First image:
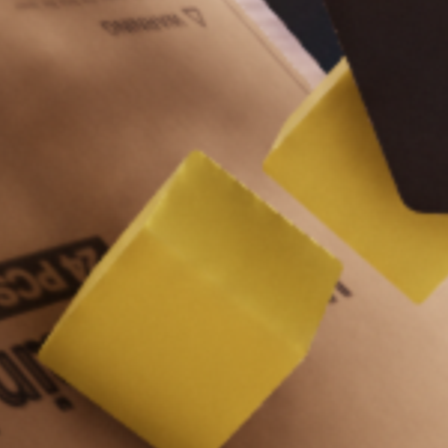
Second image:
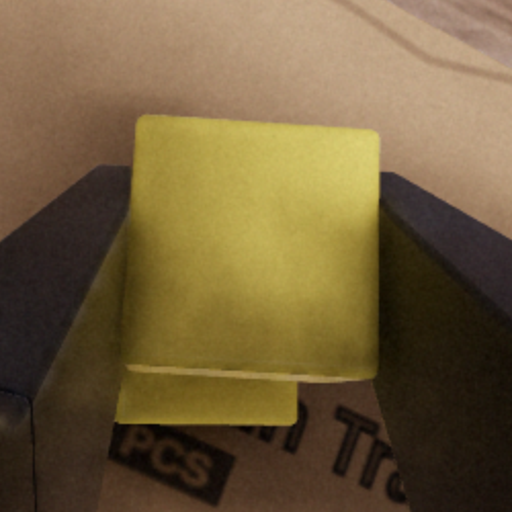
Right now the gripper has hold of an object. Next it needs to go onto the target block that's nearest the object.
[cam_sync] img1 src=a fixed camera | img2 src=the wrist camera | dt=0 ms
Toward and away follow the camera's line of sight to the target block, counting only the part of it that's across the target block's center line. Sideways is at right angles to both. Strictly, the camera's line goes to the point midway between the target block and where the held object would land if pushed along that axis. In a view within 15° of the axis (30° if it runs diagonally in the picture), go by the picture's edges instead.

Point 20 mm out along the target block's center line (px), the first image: (346, 137)
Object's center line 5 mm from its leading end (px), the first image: (374, 184)
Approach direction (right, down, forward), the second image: [-0.25, 0.20, 0.95]
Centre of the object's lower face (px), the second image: (233, 273)
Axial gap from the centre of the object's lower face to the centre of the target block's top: 11.7 mm
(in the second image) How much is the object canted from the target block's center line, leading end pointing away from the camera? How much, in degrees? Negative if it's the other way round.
12
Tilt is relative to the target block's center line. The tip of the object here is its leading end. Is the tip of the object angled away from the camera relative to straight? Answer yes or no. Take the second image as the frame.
yes
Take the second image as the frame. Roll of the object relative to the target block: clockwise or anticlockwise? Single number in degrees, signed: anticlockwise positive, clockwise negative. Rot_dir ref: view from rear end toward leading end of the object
-2
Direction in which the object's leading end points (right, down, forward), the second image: [-0.04, 0.26, 0.97]
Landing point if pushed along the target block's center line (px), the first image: (291, 275)
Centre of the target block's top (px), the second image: (211, 327)
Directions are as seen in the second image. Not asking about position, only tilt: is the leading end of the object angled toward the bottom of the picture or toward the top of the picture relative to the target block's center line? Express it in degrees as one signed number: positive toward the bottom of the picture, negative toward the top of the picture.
5
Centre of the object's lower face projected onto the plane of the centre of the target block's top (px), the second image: (207, 279)
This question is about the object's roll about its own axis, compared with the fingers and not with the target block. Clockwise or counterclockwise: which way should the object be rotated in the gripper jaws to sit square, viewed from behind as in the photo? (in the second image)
Counterclockwise
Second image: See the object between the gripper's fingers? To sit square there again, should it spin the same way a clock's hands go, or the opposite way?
It should spin the opposite way to a clock's hands, by 2°.
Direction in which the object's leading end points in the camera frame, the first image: [-0.66, 0.69, 0.30]
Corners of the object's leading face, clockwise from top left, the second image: (138, 168), (335, 180), (332, 383), (124, 371)
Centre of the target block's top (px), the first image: (250, 246)
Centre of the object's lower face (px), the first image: (347, 213)
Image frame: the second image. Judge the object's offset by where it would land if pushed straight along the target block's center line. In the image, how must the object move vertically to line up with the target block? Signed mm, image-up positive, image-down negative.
-6.5 mm
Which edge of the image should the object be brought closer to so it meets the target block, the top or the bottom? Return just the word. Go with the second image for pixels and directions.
bottom
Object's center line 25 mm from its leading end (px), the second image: (254, 241)
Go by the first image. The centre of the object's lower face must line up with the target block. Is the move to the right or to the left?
Left
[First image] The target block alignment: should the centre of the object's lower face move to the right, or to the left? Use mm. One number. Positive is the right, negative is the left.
-6.3
